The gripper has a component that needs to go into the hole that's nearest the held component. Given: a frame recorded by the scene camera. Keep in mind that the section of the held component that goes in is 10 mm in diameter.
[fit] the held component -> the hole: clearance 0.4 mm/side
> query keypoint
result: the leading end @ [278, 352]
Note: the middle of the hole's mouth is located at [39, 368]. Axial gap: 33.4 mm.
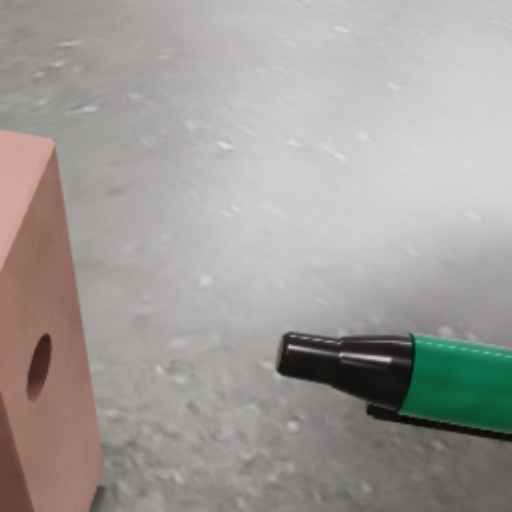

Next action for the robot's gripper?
Tilt the component's back end 3° toward the bottom of the picture and 12° toward the viewer, pivoting on its leading end. Shift the component 10.0 mm toward the bottom of the picture and 3.1 mm toward the viewer. Then slide it straight in.
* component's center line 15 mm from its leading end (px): [384, 370]
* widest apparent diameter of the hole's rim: 71 px
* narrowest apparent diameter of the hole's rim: 19 px
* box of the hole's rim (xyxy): [26, 333, 51, 402]
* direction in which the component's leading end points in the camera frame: [-0.98, -0.17, 0.09]
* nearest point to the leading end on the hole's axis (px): [260, 420]
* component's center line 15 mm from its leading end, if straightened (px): [385, 375]
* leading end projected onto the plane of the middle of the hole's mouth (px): [59, 304]
